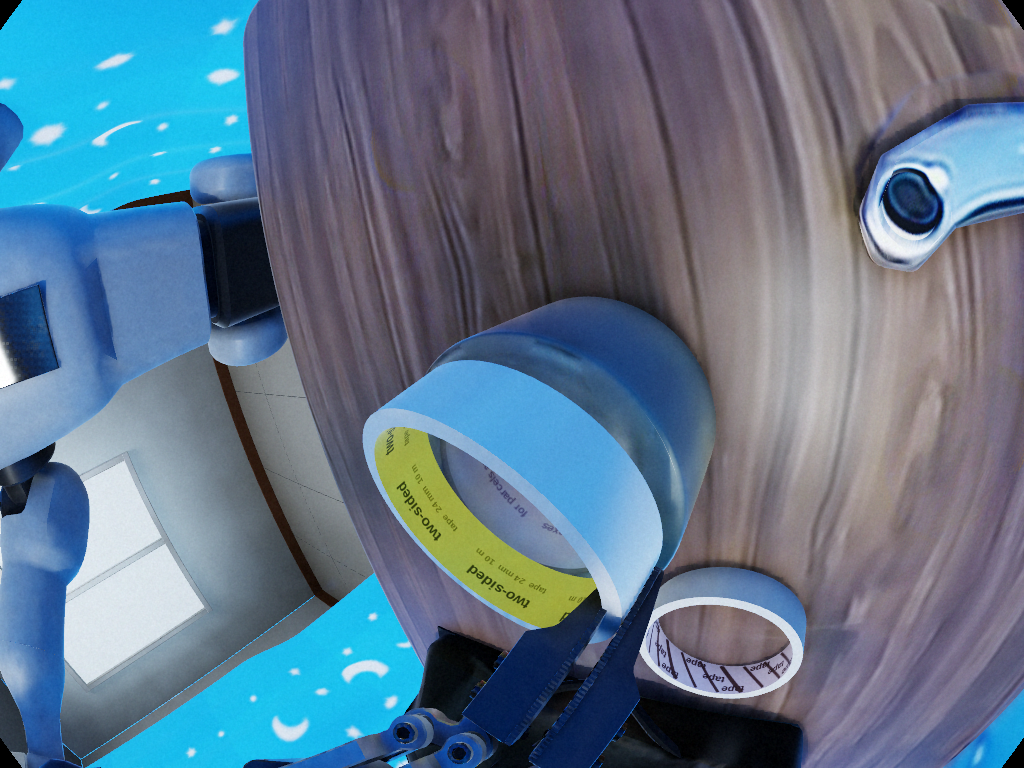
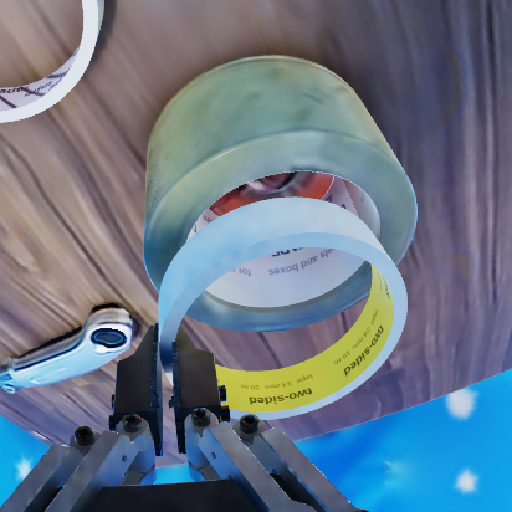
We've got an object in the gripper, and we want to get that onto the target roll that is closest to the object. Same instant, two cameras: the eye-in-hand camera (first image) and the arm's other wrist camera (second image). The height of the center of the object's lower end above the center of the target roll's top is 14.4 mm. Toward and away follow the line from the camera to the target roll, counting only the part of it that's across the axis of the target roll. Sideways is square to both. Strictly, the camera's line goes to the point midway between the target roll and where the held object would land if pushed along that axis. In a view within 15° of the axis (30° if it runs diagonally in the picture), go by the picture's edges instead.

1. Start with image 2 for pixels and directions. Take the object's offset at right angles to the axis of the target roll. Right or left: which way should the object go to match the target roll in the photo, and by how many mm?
Right, 7.8 mm
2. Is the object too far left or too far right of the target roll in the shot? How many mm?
Left, 7.8 mm
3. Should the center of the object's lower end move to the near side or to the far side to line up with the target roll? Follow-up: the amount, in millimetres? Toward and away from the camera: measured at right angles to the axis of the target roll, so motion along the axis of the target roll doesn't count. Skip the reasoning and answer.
near side, 11.0 mm
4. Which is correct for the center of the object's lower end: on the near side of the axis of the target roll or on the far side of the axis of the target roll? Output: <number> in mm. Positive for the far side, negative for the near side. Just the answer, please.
11.0
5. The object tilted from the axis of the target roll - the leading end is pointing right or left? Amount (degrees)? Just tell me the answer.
left, 5°
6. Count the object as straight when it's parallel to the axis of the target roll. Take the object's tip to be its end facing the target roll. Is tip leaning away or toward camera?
away
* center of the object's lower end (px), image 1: (522, 491)
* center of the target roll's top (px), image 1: (526, 489)
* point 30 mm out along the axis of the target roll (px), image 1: (477, 537)
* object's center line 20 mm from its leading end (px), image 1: (482, 535)
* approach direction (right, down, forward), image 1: [0.54, -0.34, 0.77]
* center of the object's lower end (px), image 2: (275, 301)
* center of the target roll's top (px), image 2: (285, 253)
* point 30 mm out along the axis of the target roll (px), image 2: (298, 312)
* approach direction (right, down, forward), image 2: [0.02, -0.63, 0.77]
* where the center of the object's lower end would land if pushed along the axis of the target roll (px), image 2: (270, 274)
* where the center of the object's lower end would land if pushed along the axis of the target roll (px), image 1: (544, 469)
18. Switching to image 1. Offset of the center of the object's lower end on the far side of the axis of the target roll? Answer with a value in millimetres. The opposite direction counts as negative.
-13.4
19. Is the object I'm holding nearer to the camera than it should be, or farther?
It's nearer than it should be.
